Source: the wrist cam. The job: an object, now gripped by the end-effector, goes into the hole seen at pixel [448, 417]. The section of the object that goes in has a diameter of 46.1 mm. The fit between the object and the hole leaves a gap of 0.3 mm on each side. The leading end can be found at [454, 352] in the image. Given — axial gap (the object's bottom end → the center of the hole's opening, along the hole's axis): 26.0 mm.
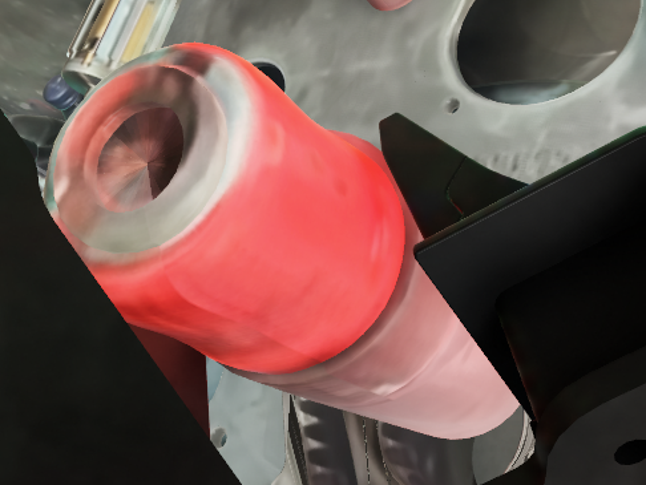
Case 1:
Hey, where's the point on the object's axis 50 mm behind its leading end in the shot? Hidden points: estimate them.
[388, 309]

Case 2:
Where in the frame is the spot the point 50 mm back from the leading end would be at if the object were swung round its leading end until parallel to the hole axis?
[362, 295]

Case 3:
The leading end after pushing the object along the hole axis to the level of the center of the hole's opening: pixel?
[491, 374]

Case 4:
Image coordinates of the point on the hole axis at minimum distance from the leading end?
[407, 398]

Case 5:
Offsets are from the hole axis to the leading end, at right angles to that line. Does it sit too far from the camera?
No.

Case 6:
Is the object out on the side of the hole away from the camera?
No

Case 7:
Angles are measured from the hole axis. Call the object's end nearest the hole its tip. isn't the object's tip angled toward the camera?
no

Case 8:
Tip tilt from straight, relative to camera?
9° away from the camera.
